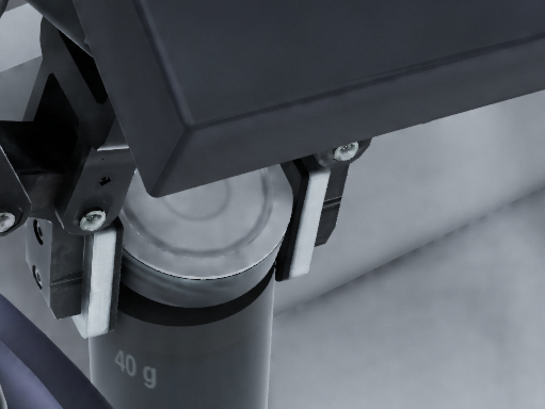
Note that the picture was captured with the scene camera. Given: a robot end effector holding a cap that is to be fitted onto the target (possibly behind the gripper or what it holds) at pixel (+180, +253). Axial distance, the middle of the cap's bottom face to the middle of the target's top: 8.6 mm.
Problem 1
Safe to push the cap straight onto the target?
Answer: Not yet. Swing the cap's tail end 8 deg left and 14 deg away from the camera, pivoting on its bottom. Move the cap 1.1 mm left and 1.3 mm towards the camera. Then push it straight on.
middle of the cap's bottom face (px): (185, 220)
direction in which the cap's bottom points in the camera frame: [-0.16, 0.46, 0.87]
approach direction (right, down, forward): [-0.02, 0.66, 0.75]
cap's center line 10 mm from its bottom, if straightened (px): (185, 186)
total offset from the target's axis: 1.7 mm
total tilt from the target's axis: 16 deg
